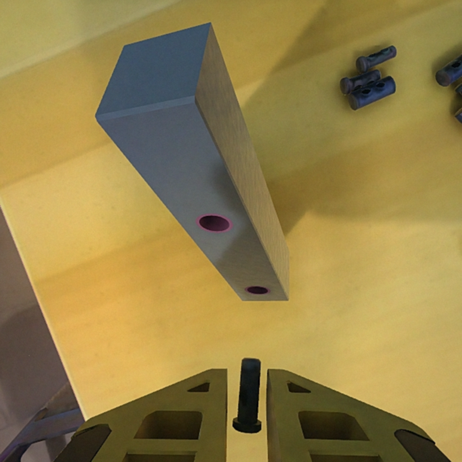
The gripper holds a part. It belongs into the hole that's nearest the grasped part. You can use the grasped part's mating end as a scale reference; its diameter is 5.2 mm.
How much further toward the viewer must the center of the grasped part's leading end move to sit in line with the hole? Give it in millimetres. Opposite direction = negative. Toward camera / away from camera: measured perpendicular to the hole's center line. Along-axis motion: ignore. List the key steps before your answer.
Leading end at [251, 358], hole at [257, 290]
Gap along the axis ≈ 20.5 mm
Pushed straight in, it lands at [256, 285]
Its miss has a component of 5.2 px toward the viewer
Scale that way ≈ 1.18 px/mm
Offset = 5.2 / 1.18 = 4.4 mm
Answer: -4.4
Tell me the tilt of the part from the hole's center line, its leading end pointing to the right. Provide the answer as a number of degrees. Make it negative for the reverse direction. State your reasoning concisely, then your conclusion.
Leading end at [251, 358]
10 mm back along its center line: [248, 399]
If it were straight, that would be at [248, 400]
The difference has a component of 0.3 px to the left
At about 3.97 px/mm, that's 0.3 / 3.97 = 0.1 mm
Its tail end leans asin(0.1 / 10) = 1° that way, so its leading end points to the right
Answer: 1
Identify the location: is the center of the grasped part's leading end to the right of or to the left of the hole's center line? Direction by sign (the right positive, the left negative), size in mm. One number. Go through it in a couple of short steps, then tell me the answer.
Leading end at [251, 358], hole at [257, 290]
Gap along the axis ≈ 20.5 mm
Pushed straight in, it lands at [256, 285]
Its miss has a component of 1.8 px to the left
Scale that way ≈ 3.36 px/mm
Offset = 1.8 / 3.36 = 0.5 mm
Answer: -0.5
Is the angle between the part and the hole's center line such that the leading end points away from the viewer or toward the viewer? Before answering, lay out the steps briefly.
If it were straight, the part would be seen about 81° from end-on
It's seen about 95° from end-on
Its tail end leans 95 - 81 = 14° away from the viewer, so its leading end points toward the viewer
Answer: Toward
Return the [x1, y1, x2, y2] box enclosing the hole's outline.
[247, 286, 268, 293]
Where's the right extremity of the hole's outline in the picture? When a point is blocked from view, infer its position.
[268, 291]
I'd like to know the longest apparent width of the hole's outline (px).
21 px
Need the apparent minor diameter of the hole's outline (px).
7 px
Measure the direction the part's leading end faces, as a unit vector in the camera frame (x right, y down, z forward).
[0.09, -0.96, 0.26]
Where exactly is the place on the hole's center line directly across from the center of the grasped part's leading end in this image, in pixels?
[253, 361]
